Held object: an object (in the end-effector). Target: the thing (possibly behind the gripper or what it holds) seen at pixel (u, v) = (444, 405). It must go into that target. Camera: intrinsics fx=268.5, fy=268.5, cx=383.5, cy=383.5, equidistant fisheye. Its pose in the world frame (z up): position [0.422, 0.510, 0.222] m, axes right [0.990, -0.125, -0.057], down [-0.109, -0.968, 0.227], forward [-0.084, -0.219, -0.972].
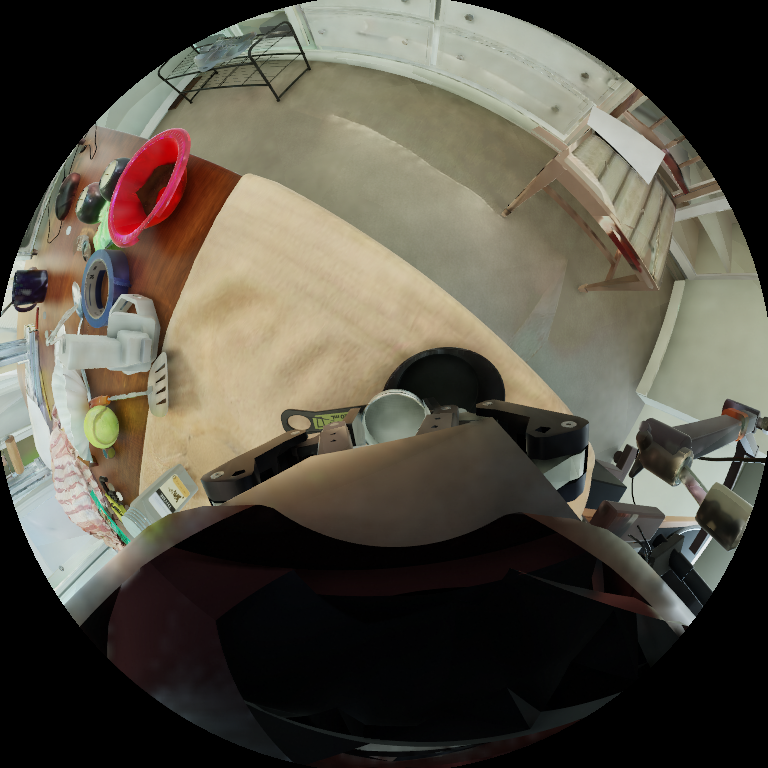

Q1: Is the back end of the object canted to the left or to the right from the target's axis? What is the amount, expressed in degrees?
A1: 0°
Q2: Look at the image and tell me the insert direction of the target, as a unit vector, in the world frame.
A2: [0.00, 0.00, -1.00]
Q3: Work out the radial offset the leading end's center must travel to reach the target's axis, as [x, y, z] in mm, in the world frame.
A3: [34.0, 0.8, 0.0]
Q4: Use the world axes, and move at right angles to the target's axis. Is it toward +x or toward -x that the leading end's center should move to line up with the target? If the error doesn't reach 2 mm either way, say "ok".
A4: +x
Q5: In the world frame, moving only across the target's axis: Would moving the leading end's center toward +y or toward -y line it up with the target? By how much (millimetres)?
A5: +y, 0.8 mm
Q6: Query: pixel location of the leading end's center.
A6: (396, 419)
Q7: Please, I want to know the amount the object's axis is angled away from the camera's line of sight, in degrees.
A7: 22°
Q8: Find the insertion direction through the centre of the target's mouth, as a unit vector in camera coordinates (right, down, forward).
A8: [0.06, -0.23, 0.97]
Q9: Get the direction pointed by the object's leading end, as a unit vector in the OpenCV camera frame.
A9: [0.06, -0.25, 0.97]
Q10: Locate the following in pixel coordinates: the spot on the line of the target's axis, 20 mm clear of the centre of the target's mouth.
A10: (449, 415)
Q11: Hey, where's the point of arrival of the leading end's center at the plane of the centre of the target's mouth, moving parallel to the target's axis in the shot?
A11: (396, 412)
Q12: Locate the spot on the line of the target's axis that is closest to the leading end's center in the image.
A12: (447, 412)
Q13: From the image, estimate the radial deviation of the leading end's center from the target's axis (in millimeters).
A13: 34.0 mm
